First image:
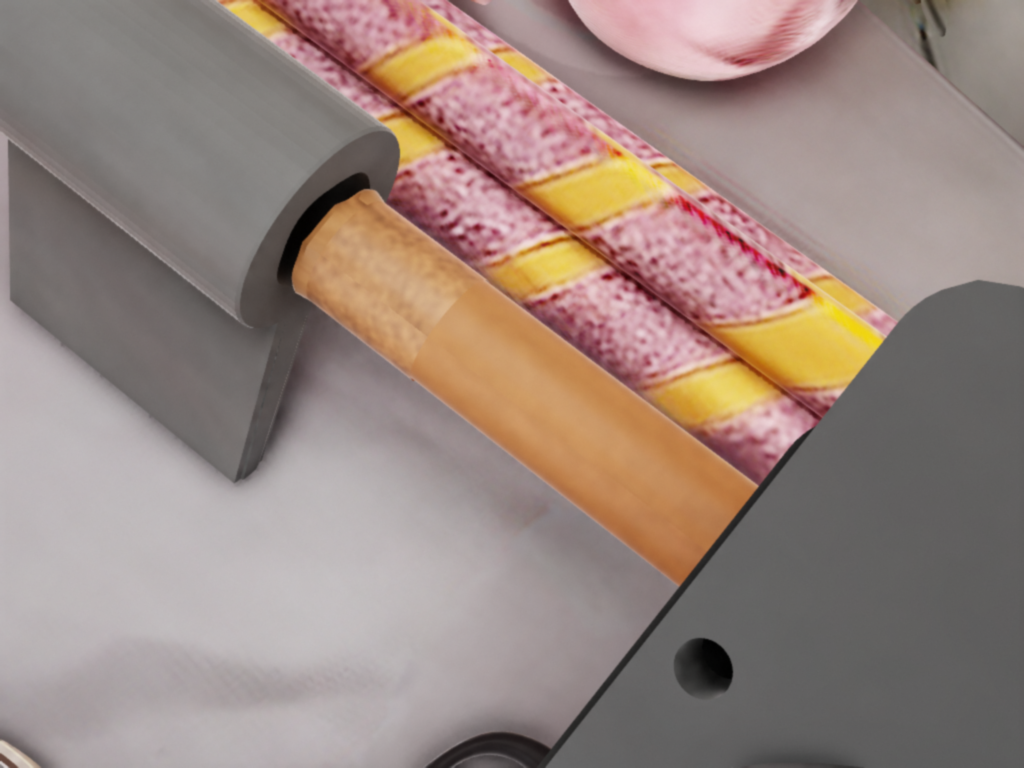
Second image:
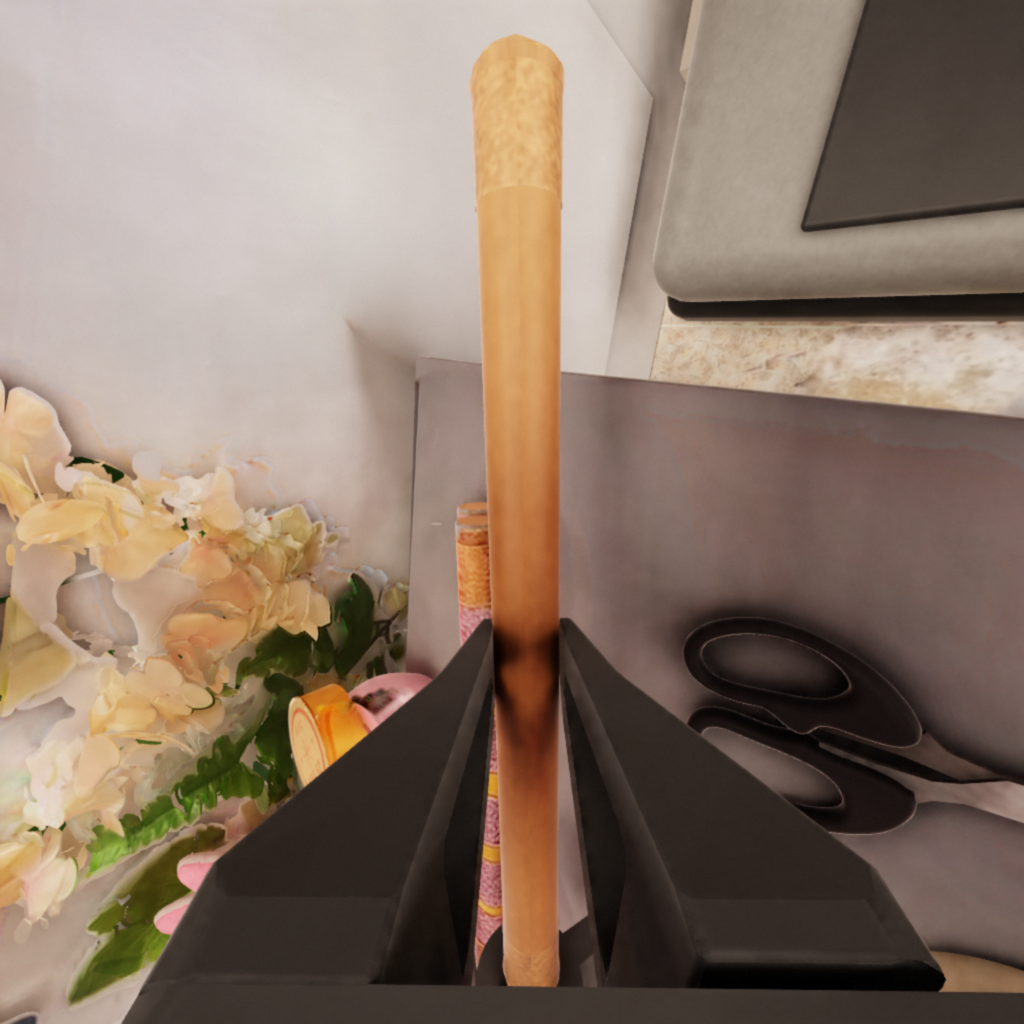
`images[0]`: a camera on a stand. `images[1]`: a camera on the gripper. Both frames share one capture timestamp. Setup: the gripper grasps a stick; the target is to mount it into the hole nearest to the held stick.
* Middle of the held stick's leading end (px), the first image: (329, 238)
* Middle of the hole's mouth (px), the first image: (323, 231)
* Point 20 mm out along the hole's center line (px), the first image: (429, 313)
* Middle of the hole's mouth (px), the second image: (528, 978)
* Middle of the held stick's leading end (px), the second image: (531, 969)
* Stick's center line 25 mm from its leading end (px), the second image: (530, 913)
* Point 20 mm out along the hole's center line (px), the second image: (528, 933)
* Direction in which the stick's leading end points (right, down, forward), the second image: [0.02, 0.97, 0.23]
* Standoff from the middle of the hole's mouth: 0.6 mm
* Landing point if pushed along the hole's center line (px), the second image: (531, 970)
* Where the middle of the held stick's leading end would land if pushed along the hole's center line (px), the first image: (326, 236)

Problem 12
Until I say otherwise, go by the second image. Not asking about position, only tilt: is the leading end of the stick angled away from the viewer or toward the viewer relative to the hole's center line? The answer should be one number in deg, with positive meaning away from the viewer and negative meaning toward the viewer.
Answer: 1

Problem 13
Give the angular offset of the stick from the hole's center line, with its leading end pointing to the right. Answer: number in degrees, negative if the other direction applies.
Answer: 0

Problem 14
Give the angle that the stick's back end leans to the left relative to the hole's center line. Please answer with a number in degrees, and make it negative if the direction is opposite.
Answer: 0

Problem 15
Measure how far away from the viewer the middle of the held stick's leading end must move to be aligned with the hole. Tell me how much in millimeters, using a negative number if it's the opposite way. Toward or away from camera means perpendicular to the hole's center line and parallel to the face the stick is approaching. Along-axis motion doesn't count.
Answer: -2.1

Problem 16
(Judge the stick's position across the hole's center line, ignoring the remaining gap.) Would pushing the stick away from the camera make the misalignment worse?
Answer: Yes

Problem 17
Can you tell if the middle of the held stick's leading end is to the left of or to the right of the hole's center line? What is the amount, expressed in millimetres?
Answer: 0.8 mm right
